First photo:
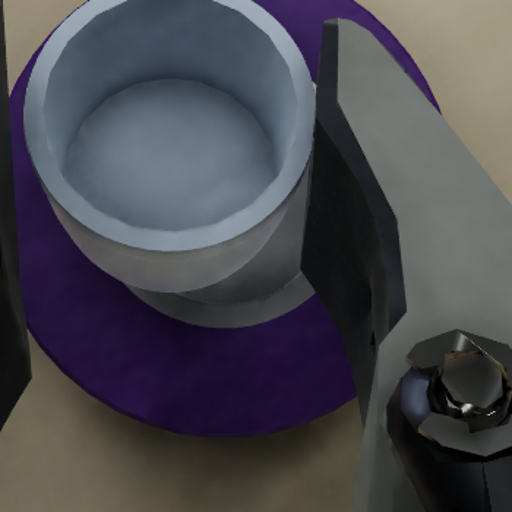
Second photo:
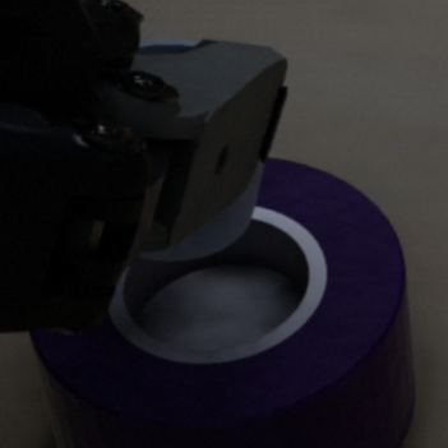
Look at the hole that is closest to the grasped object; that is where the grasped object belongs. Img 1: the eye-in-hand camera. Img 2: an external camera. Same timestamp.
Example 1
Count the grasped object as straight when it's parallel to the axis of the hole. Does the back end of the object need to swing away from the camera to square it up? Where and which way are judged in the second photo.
No
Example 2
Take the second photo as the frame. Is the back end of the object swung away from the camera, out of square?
Yes
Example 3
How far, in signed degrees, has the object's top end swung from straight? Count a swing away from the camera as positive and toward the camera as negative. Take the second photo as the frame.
+9°
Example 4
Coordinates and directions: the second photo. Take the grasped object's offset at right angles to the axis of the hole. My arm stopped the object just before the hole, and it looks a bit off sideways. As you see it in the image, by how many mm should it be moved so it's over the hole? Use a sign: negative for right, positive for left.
-5.5 mm
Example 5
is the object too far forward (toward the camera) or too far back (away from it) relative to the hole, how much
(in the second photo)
too far back, 3.8 mm
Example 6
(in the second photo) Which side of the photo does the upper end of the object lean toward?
The right.
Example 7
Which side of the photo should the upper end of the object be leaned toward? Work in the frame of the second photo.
The left.
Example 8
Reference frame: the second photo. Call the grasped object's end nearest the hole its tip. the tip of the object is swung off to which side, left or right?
left
